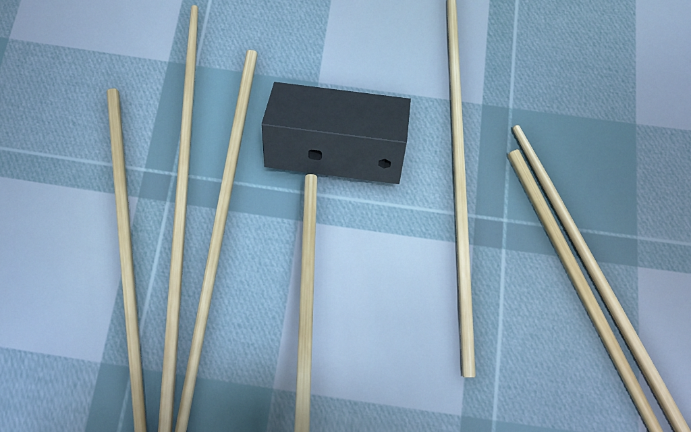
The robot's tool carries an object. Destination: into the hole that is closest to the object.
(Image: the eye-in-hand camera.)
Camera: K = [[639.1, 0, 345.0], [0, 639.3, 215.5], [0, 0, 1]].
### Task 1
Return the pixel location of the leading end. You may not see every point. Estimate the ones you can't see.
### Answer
x=311, y=177
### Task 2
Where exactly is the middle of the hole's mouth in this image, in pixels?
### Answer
x=315, y=154
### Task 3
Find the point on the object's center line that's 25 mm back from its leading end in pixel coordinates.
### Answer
x=309, y=223
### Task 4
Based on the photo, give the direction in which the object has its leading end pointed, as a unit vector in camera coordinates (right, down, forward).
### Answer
[-0.01, -0.77, 0.63]
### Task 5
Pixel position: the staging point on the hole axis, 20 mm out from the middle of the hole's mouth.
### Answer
x=307, y=189
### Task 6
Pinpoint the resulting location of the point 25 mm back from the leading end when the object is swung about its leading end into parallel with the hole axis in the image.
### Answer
x=301, y=223
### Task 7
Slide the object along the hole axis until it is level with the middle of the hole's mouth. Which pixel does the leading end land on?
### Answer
x=313, y=165
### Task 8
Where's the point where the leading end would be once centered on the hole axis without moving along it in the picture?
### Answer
x=312, y=167
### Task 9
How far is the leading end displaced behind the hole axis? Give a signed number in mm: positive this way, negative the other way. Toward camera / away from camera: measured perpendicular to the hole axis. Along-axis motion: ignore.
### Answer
6
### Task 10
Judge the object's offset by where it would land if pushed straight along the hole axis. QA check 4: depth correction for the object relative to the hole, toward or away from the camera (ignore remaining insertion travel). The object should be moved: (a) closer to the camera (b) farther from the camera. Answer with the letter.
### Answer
a
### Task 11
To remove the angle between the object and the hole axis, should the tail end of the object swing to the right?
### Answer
no
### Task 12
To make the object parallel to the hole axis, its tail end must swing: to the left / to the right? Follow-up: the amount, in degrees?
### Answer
7° left
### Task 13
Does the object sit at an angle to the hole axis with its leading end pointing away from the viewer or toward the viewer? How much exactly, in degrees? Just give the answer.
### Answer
1° away
